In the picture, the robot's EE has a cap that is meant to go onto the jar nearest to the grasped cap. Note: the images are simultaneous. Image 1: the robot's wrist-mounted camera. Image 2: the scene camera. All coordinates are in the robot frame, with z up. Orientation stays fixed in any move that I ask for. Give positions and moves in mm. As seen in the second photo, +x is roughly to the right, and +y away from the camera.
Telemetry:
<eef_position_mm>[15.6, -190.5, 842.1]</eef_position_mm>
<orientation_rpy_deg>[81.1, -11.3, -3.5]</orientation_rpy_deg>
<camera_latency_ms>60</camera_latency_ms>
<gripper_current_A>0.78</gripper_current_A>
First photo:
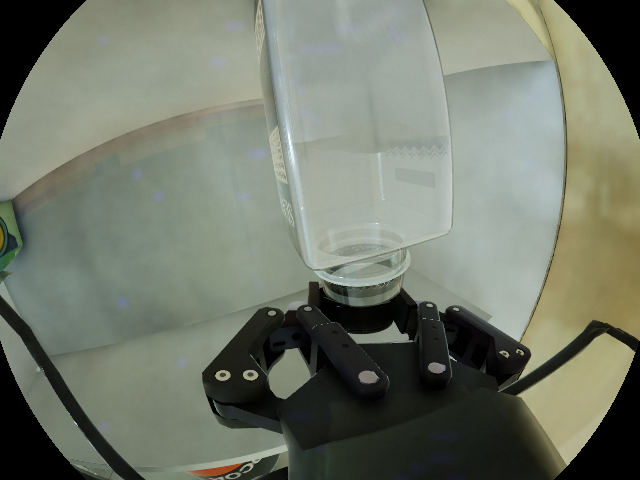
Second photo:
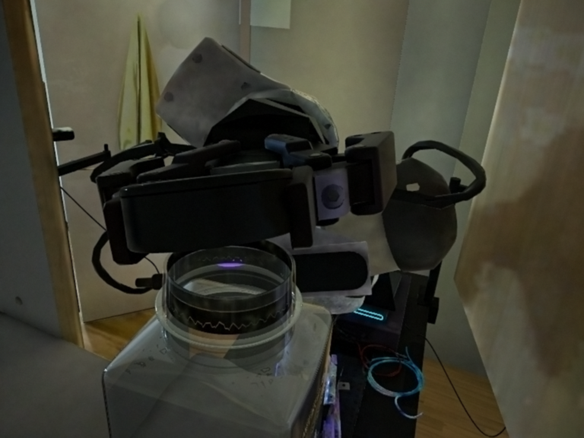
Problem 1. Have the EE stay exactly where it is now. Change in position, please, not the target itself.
[0.0, 0.0, 0.0]
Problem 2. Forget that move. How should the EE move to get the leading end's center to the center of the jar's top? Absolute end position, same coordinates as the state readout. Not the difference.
[18.8, -176.2, 824.3]
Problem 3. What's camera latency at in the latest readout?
60 ms
